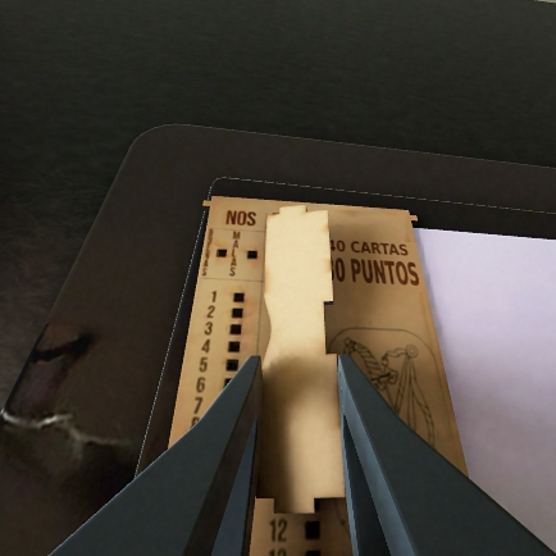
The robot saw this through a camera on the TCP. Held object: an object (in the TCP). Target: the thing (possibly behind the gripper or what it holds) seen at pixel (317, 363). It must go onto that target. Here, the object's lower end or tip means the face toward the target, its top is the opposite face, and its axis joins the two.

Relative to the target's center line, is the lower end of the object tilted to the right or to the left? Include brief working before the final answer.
Lower end at (299, 331)
10 mm back along its center line: (295, 320)
If it were straight, that would be at (303, 317)
The difference has a component of 6.7 px to the left
At about 3.57 px/mm, that's 6.7 / 3.57 = 1.9 mm
Its top leans asin(1.9 / 10) = 11° that way, so its lower end points to the right
Answer: Right
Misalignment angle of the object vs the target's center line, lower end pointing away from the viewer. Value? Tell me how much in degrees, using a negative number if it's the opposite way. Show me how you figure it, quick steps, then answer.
Lower end at (299, 331)
10 mm back along its center line: (295, 320)
If it were straight, that would be at (303, 317)
The difference has a component of 5.2 px toward the viewer
At about 3.26 px/mm, that's 5.2 / 3.26 = 1.6 mm
Its top leans asin(1.6 / 10) = 9° that way, so its lower end points away from the viewer
Answer: 9
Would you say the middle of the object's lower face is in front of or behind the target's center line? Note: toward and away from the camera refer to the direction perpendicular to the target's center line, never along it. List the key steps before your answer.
Lower end at (299, 331), target at (317, 363)
Gap along the axis ≈ 10.8 mm
Pushed straight on, it lands at (296, 345)
Its miss has a component of 10.8 px away from the viewer
Scale that way ≈ 3.0 px/mm
Offset = 10.8 / 3.0 = 3.6 mm
Answer: Behind
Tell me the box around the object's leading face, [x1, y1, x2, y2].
[258, 207, 346, 512]
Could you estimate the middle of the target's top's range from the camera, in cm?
12.8 cm
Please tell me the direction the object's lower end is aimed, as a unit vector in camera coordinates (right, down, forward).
[0.12, 0.50, 0.86]
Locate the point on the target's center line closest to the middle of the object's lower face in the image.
(322, 351)
